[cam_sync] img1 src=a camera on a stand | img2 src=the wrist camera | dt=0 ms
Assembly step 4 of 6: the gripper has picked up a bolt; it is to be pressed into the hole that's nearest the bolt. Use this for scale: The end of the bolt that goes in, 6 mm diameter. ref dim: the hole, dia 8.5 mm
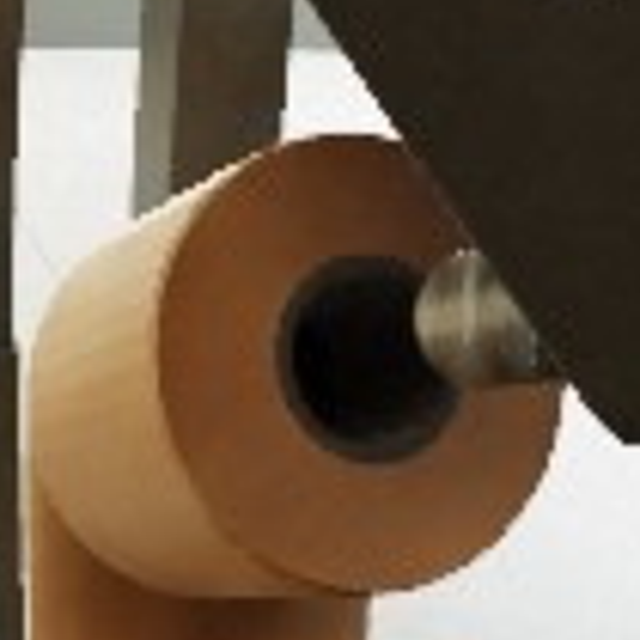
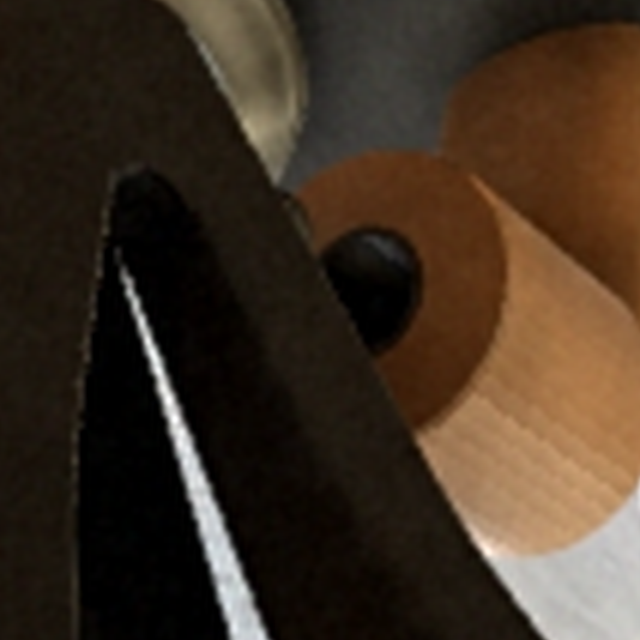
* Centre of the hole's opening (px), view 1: (372, 359)
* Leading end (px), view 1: (457, 324)
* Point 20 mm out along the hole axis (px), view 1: (603, 298)
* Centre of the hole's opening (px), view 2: (358, 293)
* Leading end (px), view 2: (286, 245)
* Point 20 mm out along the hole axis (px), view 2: (178, 165)
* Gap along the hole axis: 8.9 mm
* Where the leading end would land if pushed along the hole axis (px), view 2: (361, 299)
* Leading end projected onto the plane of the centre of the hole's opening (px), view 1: (367, 348)
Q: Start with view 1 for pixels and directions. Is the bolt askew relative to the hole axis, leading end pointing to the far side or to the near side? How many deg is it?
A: 7° to the near side
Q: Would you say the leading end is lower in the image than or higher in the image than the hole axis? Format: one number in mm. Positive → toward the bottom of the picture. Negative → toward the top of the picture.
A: -0.5
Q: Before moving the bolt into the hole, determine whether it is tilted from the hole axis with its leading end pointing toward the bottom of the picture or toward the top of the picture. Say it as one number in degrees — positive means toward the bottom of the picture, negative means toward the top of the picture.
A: -4
